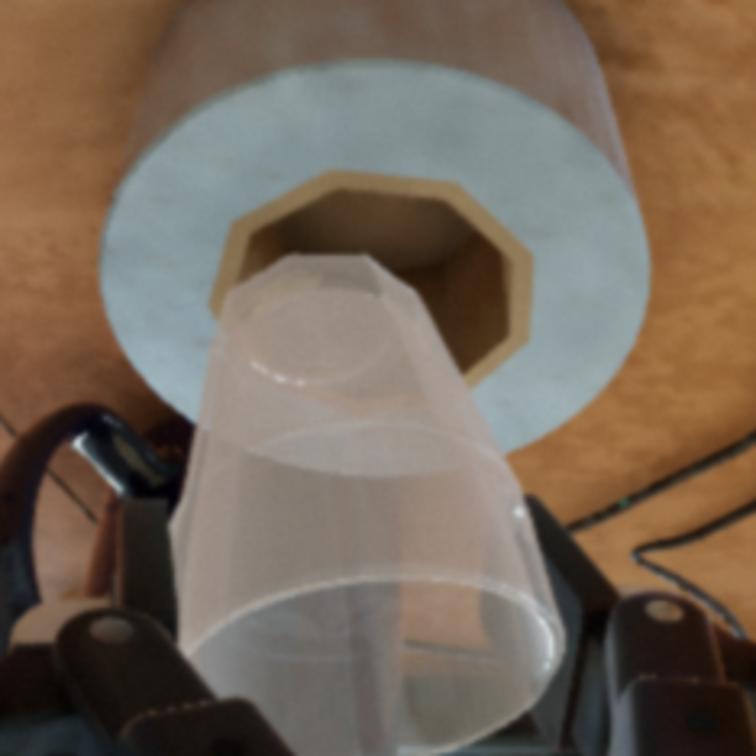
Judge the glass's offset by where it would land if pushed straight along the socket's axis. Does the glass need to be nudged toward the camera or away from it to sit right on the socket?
Away from it
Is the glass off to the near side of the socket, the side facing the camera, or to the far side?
near
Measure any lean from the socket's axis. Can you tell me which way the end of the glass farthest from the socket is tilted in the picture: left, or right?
Right
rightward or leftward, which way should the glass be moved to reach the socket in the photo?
rightward
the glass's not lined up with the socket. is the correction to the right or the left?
to the right
